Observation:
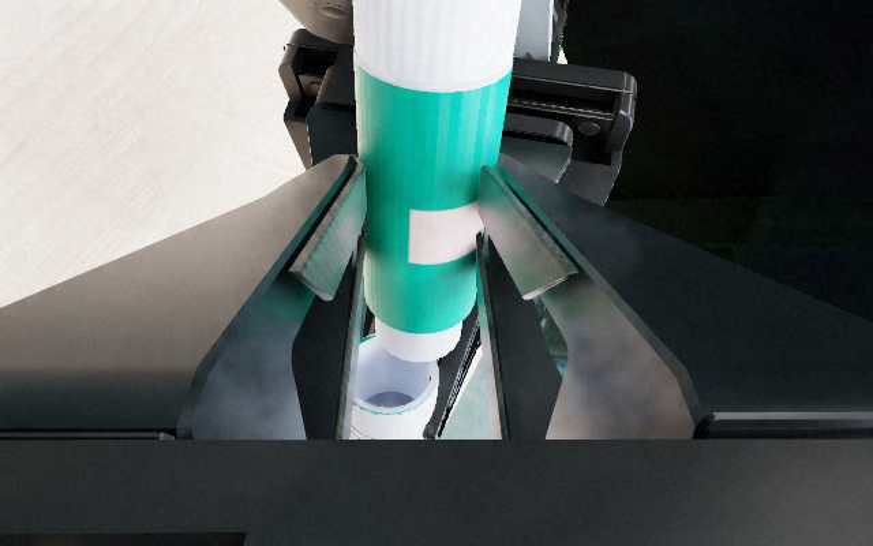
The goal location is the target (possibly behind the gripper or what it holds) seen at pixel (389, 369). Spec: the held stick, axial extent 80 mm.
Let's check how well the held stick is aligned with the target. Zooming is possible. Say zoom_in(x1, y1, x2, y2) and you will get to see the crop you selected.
zoom_in(190, 0, 670, 480)
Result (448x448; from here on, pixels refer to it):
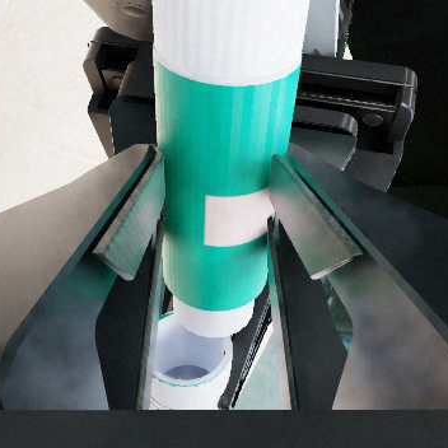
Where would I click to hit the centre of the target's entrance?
(186, 344)
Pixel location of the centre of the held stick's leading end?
(213, 304)
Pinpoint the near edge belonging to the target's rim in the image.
(184, 380)
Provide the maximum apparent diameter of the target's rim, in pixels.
81
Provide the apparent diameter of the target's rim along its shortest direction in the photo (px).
67
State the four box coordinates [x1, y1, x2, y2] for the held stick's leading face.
[173, 275, 252, 337]
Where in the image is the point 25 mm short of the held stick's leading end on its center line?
(217, 231)
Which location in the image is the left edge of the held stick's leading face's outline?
(173, 304)
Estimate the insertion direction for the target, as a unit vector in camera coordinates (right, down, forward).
[-0.05, 0.68, 0.73]
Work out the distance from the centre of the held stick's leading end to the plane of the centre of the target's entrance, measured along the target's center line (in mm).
15
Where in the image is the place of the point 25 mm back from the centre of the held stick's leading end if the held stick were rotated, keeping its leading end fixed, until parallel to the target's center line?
(216, 232)
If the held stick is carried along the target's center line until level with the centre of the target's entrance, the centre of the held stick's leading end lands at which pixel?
(211, 338)
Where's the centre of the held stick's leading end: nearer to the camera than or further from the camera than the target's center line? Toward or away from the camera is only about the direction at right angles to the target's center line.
Further
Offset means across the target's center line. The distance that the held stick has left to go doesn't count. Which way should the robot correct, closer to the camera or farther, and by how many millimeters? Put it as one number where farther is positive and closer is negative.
-2 mm
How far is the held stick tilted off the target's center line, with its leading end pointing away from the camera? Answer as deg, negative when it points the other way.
-1
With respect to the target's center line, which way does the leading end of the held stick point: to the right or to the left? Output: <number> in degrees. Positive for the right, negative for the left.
0
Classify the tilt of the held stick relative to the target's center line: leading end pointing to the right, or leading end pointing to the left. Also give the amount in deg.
0°
